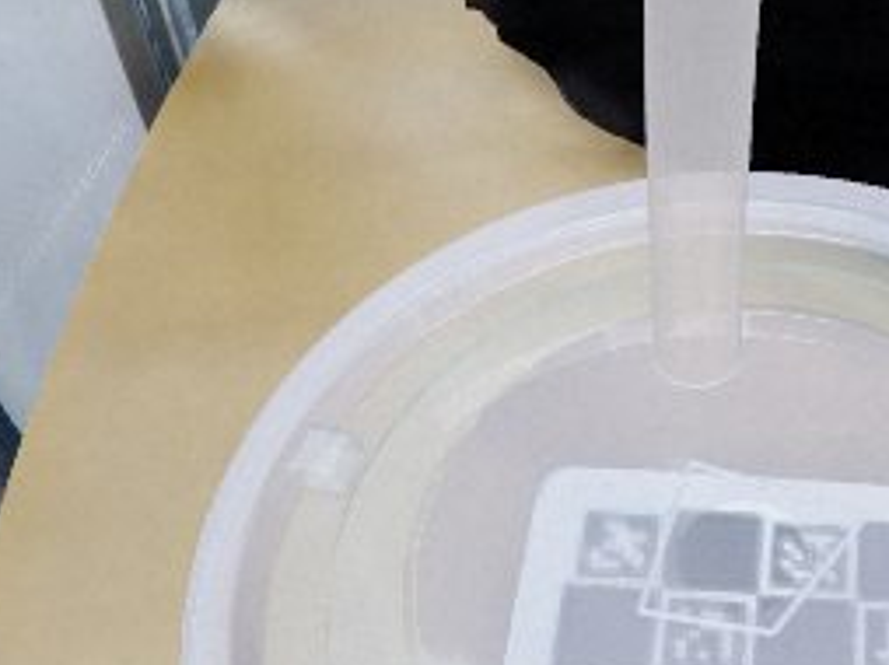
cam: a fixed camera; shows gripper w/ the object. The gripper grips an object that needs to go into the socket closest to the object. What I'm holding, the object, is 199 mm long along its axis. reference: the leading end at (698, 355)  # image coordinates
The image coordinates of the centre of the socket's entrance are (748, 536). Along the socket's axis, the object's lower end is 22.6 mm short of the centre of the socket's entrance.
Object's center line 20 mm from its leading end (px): (698, 119)
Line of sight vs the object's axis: 42°
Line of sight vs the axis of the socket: 33°
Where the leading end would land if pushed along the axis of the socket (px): (705, 535)

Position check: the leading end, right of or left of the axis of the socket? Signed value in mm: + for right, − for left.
-3.6

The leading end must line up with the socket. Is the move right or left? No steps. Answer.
Right
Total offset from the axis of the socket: 3.6 mm
